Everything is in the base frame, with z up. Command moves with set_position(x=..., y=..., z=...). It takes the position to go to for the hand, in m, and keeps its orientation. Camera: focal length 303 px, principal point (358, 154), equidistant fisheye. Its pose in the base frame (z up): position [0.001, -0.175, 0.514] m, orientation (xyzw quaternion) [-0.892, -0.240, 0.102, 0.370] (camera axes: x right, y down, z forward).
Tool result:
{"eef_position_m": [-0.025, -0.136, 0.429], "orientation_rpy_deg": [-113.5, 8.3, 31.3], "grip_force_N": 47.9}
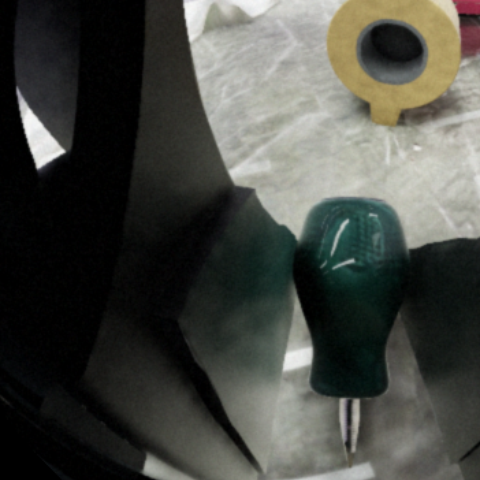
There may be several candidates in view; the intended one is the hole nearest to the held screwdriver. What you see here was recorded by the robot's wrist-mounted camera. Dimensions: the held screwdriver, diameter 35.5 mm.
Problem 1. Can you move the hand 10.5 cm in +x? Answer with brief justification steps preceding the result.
Now at [-0.025, -0.136, 0.429]
Move by [0.105, 0.000, 0.000]
x: -0.025 + 0.105 = 0.080
y: -0.136 + 0.000 = -0.136
z: 0.429 + 0.000 = 0.429
Final answer: set_position(x=0.080, y=-0.136, z=0.429)
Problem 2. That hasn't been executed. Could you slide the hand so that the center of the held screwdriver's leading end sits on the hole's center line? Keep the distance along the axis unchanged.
set_position(x=-0.032, y=-0.138, z=0.429)
